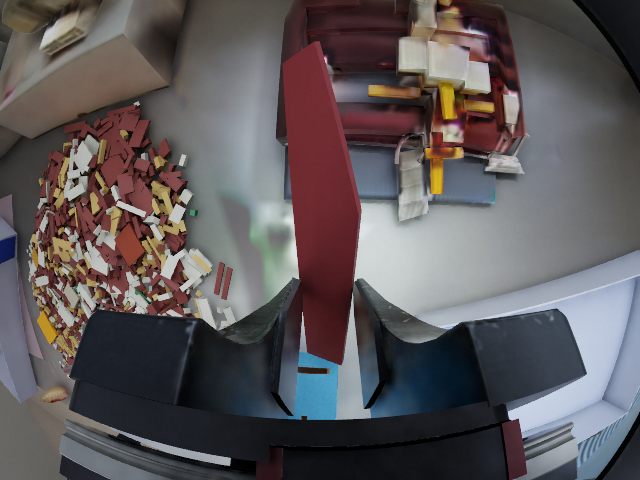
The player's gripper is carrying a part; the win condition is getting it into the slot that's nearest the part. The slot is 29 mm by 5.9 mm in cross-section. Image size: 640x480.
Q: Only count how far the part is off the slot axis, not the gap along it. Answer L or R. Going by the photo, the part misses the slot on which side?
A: R
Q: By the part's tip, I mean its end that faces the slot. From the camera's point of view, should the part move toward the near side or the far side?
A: Toward the far side.
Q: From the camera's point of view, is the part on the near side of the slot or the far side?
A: The near side.
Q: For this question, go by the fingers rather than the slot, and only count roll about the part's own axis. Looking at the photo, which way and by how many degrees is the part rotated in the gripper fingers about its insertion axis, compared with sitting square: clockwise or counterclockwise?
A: clockwise, 24°
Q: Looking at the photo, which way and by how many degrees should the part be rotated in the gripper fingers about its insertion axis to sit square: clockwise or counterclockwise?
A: counterclockwise, 24°
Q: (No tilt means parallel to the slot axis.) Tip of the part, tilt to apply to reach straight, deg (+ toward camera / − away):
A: 7°
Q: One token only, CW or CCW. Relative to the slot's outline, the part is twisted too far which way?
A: CW
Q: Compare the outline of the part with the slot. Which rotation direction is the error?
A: Clockwise
